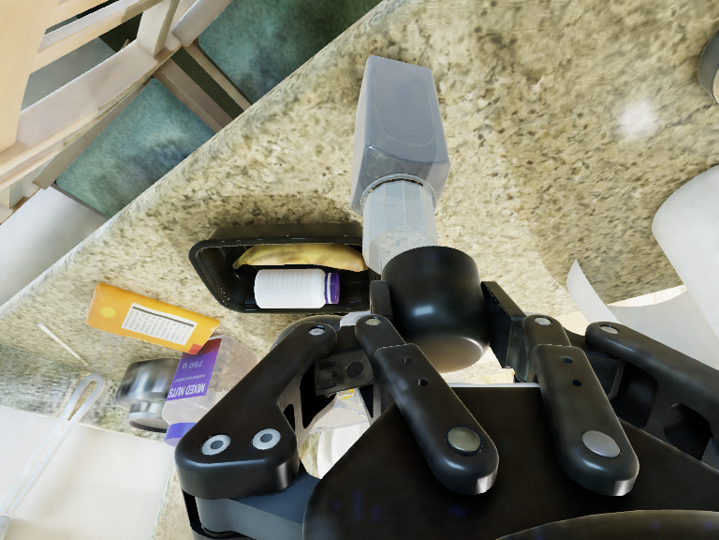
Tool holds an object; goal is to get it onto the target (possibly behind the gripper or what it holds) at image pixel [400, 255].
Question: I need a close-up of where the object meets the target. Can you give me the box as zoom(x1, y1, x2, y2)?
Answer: zoom(330, 150, 600, 420)
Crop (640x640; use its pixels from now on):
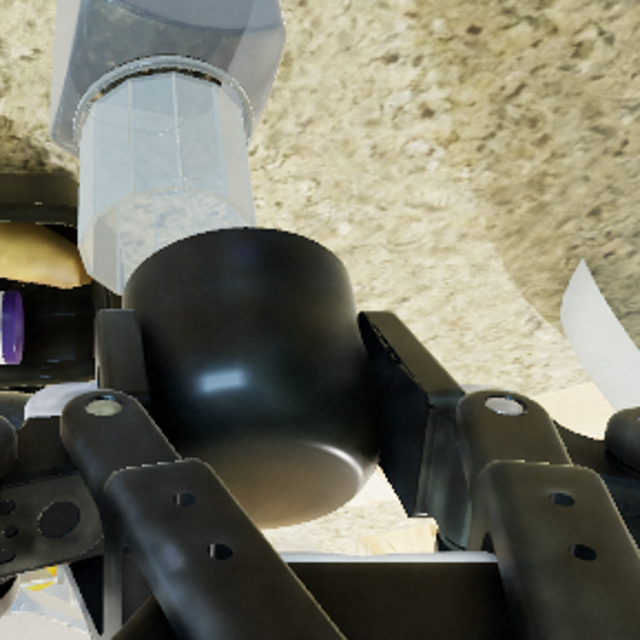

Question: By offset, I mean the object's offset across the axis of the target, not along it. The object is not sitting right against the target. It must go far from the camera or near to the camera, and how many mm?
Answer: Far from the camera, by 4.1 mm.

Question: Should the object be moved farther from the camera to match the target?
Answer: Yes
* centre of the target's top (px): [168, 249]
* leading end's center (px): [234, 302]
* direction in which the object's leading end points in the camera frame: [0.04, -0.79, 0.61]
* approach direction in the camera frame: [0.03, -0.79, 0.61]
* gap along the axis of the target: 18.9 mm
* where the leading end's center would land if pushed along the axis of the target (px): [227, 232]
